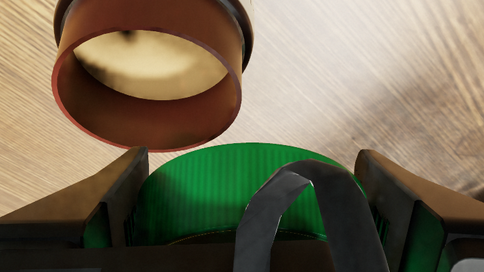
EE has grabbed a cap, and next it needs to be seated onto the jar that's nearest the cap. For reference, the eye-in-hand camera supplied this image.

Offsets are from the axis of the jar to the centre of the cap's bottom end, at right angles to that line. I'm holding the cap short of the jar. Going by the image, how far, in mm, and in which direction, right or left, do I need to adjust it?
33.5 mm, left
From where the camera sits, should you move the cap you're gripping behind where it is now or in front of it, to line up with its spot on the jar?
In front
